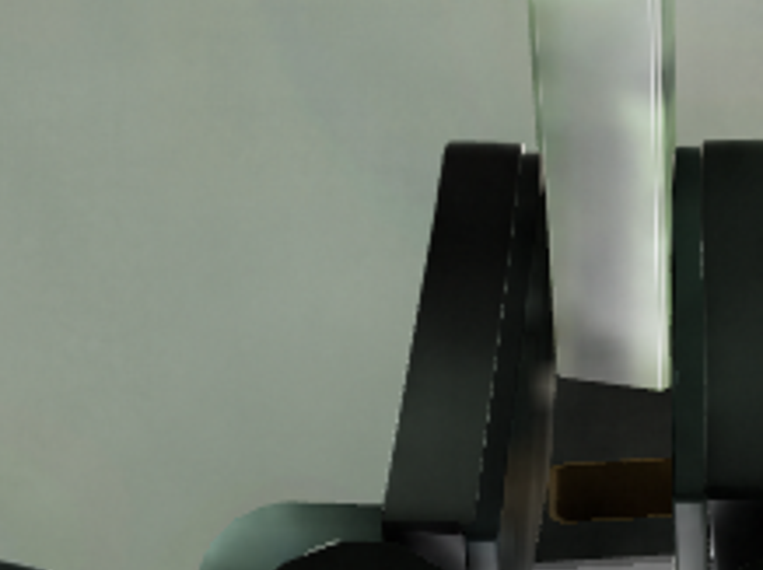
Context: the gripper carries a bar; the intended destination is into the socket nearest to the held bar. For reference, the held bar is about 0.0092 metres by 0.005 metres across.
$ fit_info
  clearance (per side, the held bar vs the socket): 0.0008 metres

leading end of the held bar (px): (616,363)
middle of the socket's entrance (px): (624,489)
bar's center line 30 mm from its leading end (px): (603,52)
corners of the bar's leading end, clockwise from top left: (564,332), (682,347), (670,395), (550,379)
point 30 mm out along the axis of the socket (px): (608,154)
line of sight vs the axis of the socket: 51 deg
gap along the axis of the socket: 10 mm
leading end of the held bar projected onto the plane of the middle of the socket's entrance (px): (621,470)

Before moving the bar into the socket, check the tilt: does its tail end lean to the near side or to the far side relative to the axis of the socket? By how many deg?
near side, 10 deg

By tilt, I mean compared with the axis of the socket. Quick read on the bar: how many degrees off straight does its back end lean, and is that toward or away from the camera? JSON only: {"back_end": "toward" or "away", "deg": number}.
{"back_end": "toward", "deg": 10}

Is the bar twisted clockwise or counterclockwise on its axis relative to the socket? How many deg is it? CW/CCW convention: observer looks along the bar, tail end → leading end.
clockwise, 15 deg

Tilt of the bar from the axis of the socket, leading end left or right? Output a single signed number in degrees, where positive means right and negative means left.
0

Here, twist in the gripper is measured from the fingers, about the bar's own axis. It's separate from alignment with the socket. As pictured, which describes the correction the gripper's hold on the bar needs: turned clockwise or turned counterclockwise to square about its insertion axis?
It needs to be turned counterclockwise.

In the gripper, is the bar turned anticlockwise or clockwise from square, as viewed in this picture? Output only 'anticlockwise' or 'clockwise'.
clockwise

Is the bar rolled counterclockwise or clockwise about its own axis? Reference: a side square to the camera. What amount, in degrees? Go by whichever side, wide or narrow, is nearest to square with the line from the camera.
clockwise, 13 deg

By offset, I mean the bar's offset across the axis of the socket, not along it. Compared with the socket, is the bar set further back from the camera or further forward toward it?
Further back

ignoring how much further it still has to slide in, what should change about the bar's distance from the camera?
make it closer

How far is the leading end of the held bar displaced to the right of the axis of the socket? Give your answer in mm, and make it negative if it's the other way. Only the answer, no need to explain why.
0
